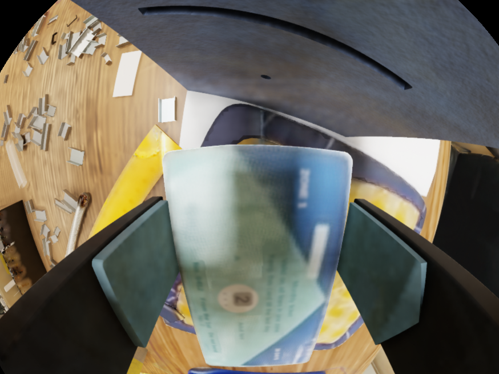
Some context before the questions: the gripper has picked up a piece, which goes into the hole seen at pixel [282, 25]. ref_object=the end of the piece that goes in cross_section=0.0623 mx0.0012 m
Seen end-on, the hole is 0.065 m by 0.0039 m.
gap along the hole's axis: 26.0 mm
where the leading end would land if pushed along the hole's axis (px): (282, 67)
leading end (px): (259, 144)
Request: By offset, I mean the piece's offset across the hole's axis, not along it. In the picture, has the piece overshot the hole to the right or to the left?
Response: It has overshot to the right.
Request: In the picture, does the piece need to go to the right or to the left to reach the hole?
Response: It needs to go to the left.
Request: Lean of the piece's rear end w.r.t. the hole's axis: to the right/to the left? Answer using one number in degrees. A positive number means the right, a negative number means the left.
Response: 15
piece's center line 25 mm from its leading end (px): (258, 221)
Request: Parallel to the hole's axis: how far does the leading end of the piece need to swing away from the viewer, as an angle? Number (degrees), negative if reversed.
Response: 2
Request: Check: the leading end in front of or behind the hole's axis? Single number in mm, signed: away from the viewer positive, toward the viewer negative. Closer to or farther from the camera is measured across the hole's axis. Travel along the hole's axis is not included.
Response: 23.7
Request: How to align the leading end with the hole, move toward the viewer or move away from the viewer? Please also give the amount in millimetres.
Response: 23.7 mm toward
